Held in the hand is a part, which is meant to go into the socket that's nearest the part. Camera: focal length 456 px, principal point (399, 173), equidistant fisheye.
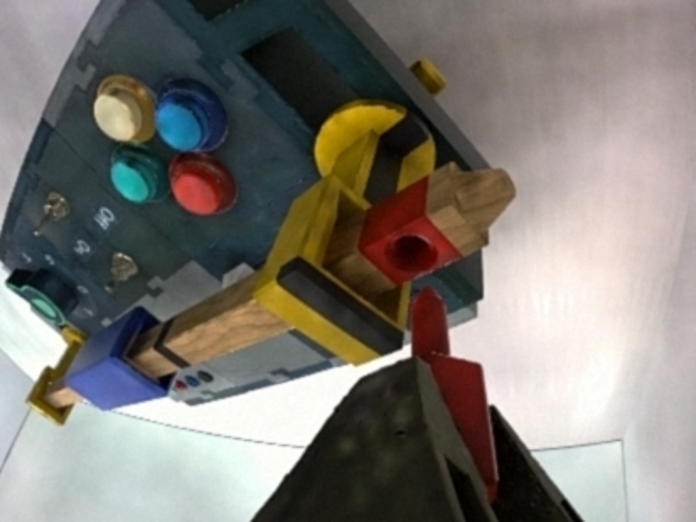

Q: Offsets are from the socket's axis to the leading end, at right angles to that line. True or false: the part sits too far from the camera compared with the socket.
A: False
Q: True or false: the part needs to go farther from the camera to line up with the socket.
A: True
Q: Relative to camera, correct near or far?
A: Far
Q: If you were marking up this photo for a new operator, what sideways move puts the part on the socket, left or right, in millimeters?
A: Left, 4.5 mm
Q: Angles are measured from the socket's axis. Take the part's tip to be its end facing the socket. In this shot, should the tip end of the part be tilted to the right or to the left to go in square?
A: It should be tilted to the right.
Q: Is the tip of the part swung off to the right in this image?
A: No.
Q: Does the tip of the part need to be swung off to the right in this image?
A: Yes.
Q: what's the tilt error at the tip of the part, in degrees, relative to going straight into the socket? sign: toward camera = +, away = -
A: -5°
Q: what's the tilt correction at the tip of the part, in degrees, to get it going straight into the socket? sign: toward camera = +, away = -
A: +5°
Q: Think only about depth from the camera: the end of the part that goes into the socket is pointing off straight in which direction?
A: Away from the camera
